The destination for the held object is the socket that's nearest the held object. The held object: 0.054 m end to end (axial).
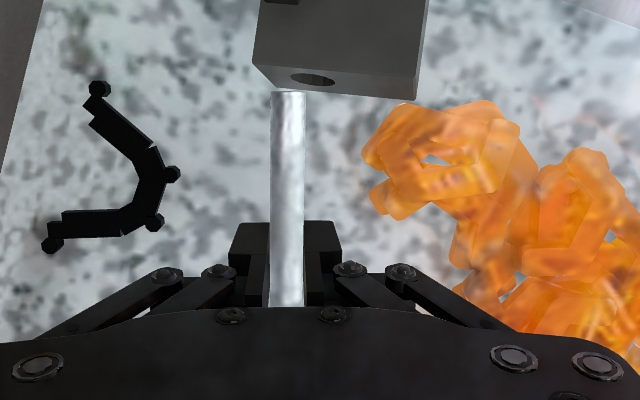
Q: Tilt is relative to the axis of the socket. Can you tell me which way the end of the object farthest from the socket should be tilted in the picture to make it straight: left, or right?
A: Left
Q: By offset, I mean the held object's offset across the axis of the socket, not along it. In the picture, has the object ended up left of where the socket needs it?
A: Yes
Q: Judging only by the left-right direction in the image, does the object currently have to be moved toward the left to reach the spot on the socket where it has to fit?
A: No
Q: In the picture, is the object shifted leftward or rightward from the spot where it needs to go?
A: It's shifted leftward.
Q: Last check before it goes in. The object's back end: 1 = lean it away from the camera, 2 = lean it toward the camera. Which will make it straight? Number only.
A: 2
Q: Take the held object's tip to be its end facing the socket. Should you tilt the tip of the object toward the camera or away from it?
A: away
